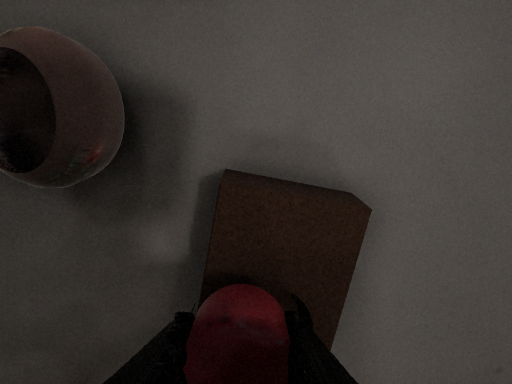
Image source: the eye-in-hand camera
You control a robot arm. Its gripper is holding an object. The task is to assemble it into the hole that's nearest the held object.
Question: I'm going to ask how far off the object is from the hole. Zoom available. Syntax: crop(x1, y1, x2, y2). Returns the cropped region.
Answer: crop(150, 154, 380, 384)
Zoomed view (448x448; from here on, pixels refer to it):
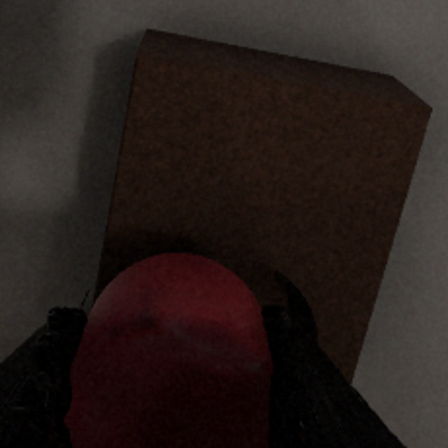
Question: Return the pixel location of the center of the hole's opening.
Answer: [228, 355]
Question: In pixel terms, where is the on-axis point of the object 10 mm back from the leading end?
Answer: [170, 408]
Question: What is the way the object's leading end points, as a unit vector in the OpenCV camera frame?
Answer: [0.00, -0.23, 0.97]
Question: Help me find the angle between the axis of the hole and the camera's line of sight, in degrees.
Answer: 38
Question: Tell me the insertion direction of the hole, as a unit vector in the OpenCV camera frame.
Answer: [-0.01, -0.24, 0.97]
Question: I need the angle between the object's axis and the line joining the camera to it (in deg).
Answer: 37
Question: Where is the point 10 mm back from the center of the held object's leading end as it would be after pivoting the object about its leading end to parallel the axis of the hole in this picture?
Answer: [170, 409]
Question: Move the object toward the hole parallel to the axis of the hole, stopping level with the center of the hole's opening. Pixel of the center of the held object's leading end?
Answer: [176, 317]
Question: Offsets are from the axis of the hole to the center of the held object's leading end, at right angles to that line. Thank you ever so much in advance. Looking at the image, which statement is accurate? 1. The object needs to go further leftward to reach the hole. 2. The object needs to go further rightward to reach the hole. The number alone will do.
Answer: 2
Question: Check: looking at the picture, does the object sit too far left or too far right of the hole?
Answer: Too far left
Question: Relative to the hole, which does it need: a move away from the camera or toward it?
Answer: away
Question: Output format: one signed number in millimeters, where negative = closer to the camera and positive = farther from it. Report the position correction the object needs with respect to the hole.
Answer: 7.5
